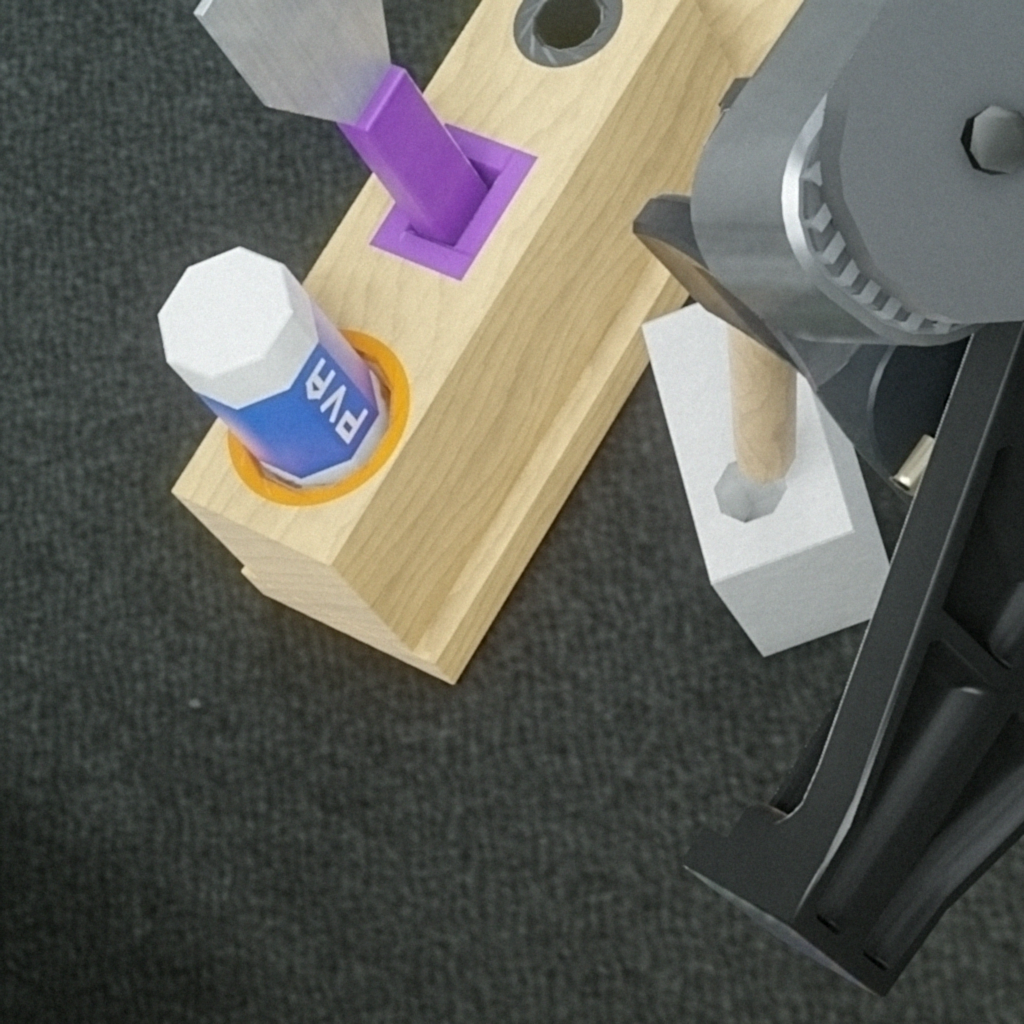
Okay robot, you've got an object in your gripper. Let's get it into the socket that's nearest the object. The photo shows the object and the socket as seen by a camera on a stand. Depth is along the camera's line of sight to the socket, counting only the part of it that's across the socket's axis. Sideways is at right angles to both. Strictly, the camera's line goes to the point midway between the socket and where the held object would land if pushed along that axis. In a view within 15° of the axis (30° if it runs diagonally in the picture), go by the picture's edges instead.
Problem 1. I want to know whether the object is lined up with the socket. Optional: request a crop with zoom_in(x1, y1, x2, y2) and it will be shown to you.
zoom_in(590, 280, 860, 550)
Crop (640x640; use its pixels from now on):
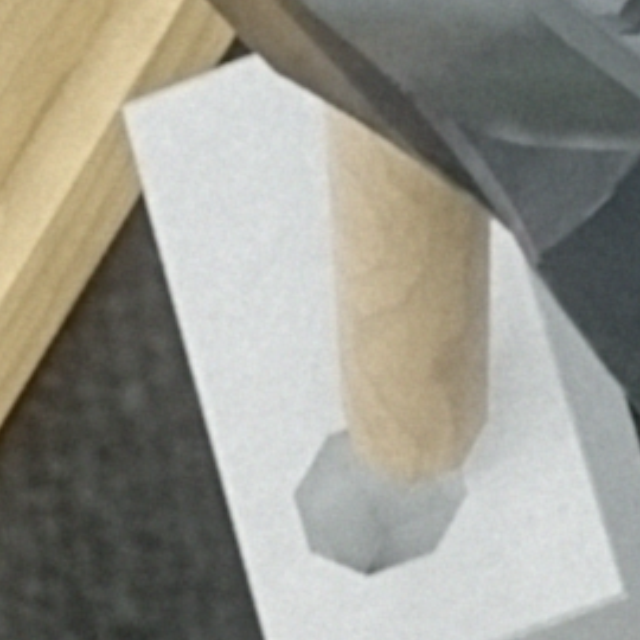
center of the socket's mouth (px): (380, 493)
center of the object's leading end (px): (414, 414)
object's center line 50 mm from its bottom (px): (411, 248)
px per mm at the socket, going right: 13.4
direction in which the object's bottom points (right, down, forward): [0.08, 0.21, 0.98]
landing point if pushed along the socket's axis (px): (445, 462)

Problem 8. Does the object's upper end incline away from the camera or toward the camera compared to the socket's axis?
toward

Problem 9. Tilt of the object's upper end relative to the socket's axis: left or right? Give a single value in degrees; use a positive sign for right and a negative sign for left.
7
